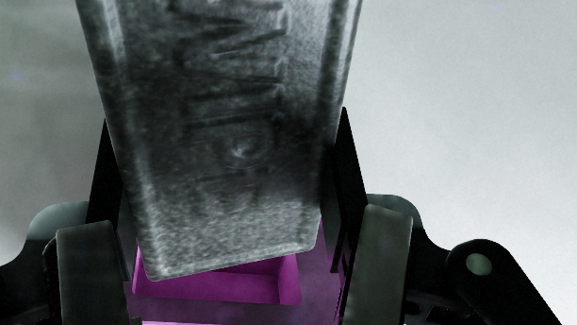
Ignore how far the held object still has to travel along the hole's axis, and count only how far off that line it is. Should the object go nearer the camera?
Yes
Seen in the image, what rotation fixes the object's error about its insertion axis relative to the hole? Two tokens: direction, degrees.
clockwise 11.2
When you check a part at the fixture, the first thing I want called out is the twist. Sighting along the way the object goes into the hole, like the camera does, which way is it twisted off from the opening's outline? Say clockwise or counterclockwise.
counterclockwise
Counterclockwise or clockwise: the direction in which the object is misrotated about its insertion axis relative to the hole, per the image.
counterclockwise
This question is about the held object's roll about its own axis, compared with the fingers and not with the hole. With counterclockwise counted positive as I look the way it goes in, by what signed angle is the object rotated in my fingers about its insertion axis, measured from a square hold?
10.6°
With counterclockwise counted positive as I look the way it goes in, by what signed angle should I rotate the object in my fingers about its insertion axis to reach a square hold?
-10.6°
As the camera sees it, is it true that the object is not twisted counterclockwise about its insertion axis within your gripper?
No
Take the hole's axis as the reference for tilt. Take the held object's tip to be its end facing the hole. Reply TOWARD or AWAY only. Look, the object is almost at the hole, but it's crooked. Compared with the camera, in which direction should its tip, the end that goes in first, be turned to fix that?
TOWARD
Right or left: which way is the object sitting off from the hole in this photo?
left
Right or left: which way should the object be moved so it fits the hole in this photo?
right
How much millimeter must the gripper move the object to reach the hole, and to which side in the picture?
1 mm to the right
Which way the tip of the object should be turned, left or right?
It should be turned to the left.
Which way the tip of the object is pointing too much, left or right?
It points too much to the right.
